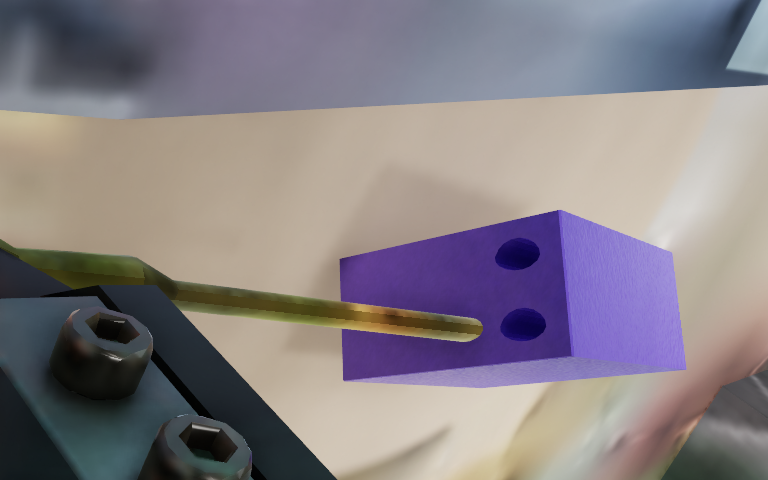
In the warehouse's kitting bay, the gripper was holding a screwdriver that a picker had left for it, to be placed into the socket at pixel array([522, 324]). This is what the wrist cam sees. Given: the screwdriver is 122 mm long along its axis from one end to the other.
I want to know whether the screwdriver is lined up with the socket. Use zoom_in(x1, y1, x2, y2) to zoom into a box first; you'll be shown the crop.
zoom_in(340, 100, 720, 480)
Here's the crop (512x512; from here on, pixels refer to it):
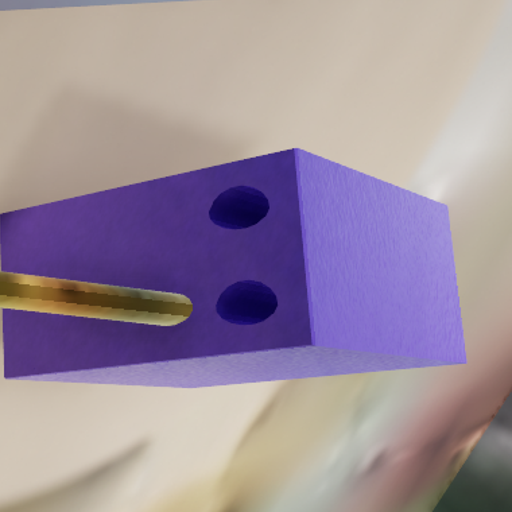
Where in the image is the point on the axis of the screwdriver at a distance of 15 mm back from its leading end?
(63, 295)
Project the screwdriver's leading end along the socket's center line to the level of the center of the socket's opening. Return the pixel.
(271, 323)
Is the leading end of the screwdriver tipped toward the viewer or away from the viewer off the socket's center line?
toward
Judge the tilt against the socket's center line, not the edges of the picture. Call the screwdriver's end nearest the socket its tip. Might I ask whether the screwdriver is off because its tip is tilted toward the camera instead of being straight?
Yes
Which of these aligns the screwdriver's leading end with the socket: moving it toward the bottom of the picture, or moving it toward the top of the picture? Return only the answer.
up
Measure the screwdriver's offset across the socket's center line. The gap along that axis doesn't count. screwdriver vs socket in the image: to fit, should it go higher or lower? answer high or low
high
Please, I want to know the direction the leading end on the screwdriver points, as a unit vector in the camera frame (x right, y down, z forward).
[0.78, 0.16, 0.61]
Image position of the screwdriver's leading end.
(172, 309)
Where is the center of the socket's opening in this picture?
(245, 302)
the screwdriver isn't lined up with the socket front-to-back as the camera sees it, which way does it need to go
back, away from the camera
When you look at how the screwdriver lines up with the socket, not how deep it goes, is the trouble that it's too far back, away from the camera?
No
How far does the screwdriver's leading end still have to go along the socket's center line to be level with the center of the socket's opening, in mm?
21.3 mm
